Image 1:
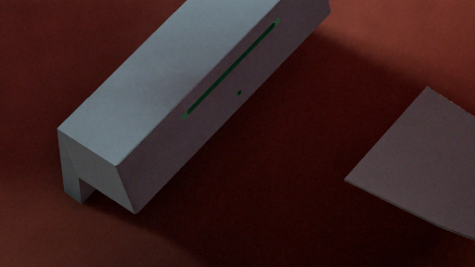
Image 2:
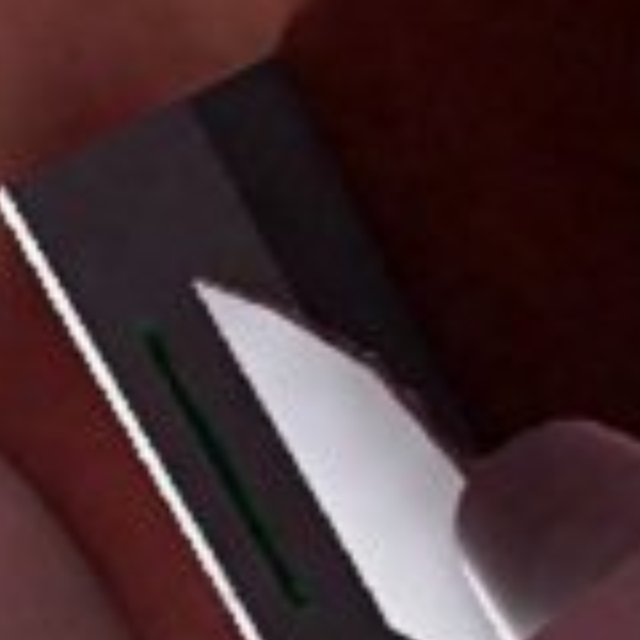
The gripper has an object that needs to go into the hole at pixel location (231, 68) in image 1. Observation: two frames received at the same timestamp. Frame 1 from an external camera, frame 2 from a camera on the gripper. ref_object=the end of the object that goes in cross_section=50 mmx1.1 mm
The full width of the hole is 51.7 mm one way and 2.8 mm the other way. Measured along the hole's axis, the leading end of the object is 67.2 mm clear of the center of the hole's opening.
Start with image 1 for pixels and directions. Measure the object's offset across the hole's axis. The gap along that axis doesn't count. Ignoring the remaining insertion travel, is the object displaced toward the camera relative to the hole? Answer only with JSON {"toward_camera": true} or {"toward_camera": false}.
{"toward_camera": false}

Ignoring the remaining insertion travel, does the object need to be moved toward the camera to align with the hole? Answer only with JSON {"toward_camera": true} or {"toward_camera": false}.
{"toward_camera": true}

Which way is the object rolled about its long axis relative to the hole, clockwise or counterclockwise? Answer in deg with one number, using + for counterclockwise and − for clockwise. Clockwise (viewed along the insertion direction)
1

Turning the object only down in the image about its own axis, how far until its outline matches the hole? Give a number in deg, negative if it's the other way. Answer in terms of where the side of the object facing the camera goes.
-1

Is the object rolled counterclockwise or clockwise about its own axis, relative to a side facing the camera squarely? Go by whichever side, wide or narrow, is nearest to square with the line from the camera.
Clockwise

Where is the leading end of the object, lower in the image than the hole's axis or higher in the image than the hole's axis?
Higher

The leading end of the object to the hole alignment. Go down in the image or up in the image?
Down
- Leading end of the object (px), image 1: [386, 132]
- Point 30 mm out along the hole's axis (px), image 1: [291, 102]
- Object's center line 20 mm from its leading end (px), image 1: [430, 157]
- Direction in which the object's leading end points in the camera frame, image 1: [-0.75, -0.44, 0.50]
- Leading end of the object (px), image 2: [297, 455]
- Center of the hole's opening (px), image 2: [226, 470]
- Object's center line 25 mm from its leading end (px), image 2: [346, 478]
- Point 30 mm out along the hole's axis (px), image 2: [262, 494]
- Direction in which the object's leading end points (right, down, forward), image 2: [-0.28, -0.02, 0.96]
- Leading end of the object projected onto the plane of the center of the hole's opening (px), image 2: [209, 411]
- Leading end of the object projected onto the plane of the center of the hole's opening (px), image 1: [249, 54]

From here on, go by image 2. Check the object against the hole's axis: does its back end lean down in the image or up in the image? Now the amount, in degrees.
0°

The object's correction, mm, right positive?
2.8 mm

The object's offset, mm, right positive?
-2.8 mm
